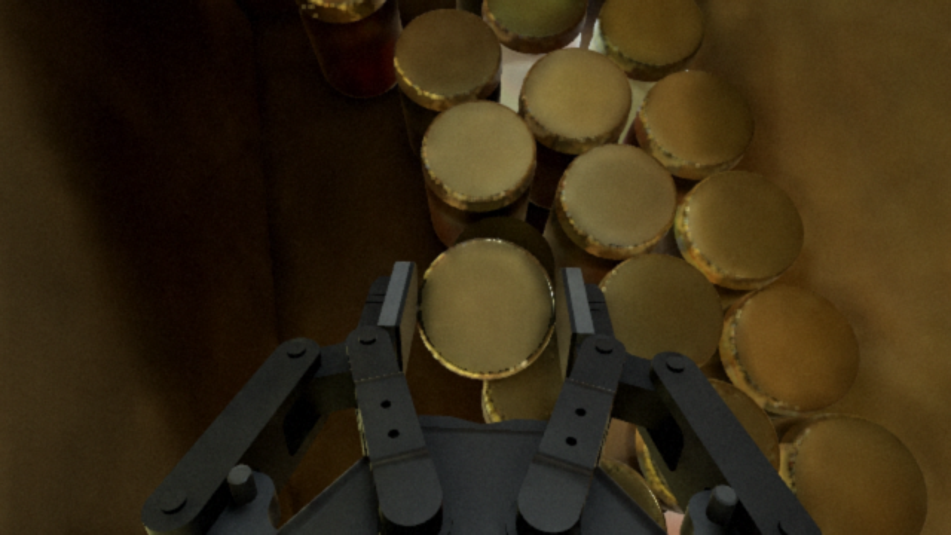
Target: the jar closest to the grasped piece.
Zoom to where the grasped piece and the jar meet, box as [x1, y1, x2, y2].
[280, 160, 620, 500]
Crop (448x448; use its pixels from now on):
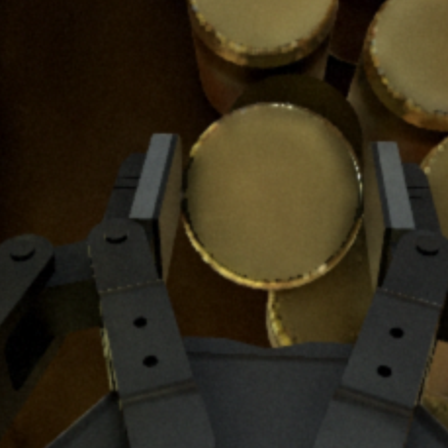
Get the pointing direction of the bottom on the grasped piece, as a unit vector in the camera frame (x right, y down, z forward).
[0.01, 0.16, 0.99]
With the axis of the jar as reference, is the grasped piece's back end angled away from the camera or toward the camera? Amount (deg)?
9.1 degrees toward
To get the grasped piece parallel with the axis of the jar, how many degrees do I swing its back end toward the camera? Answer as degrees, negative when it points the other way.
-9.1
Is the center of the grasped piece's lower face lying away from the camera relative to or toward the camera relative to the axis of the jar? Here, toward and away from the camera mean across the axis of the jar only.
toward
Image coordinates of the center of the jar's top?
(292, 138)
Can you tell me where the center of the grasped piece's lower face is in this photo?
(272, 196)
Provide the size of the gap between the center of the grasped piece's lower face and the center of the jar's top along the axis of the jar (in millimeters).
14.3
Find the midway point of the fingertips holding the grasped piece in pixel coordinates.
(273, 176)
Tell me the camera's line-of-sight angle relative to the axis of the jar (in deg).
18.7
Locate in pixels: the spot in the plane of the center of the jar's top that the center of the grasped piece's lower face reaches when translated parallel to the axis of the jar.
(271, 208)
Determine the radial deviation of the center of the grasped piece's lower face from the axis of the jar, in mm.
22.7
